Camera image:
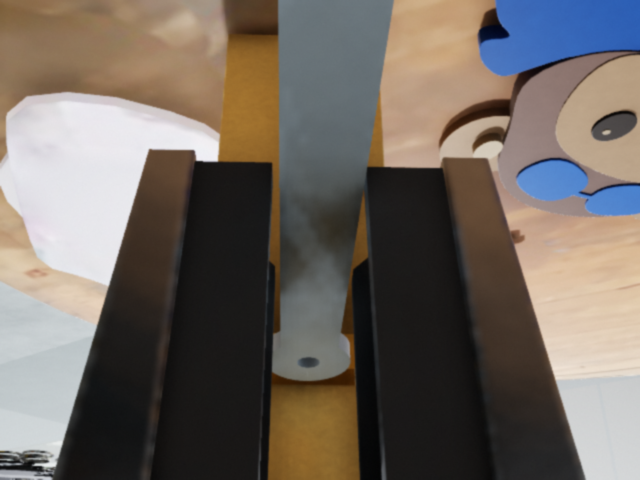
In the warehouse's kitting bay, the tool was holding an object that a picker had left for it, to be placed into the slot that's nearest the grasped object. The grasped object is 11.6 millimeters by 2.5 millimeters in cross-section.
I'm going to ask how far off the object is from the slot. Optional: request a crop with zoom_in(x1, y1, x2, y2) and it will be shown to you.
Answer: zoom_in(180, 220, 440, 480)
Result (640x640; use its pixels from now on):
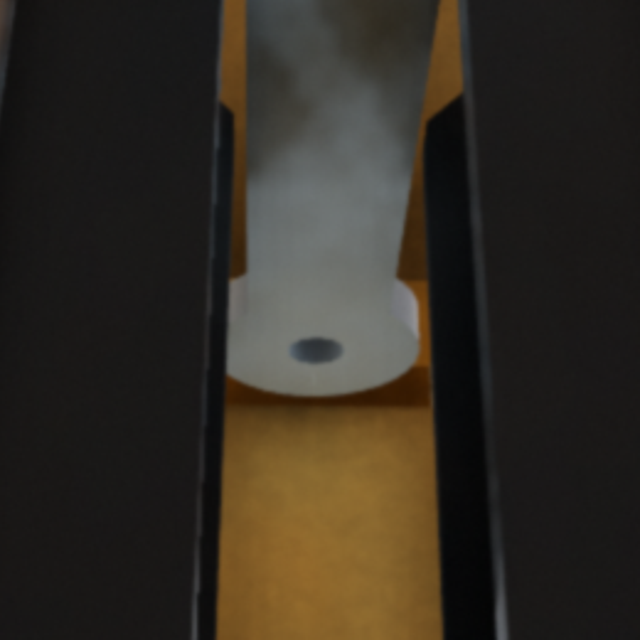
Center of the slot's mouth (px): [313, 341]
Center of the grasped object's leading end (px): [312, 376]
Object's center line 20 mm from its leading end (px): [326, 197]
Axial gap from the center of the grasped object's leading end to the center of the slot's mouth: 2 mm
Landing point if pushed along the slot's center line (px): [311, 388]
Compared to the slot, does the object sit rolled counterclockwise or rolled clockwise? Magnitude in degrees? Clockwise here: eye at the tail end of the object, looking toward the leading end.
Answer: Counterclockwise, 0.5°
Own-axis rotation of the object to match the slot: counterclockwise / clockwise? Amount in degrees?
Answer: Clockwise, 0.5°
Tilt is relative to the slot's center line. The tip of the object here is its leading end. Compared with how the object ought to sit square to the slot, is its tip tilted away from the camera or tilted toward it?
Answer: Toward it
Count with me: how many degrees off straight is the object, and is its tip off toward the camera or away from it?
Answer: 8.3 degrees, toward the camera.
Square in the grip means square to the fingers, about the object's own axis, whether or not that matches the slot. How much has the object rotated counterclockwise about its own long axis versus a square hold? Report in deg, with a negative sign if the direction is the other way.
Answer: 0.5
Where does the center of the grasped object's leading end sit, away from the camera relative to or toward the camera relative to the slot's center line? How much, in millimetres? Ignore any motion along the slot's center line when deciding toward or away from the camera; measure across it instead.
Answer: Toward, 3 mm
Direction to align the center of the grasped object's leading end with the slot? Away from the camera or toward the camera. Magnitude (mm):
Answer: Away, 3 mm
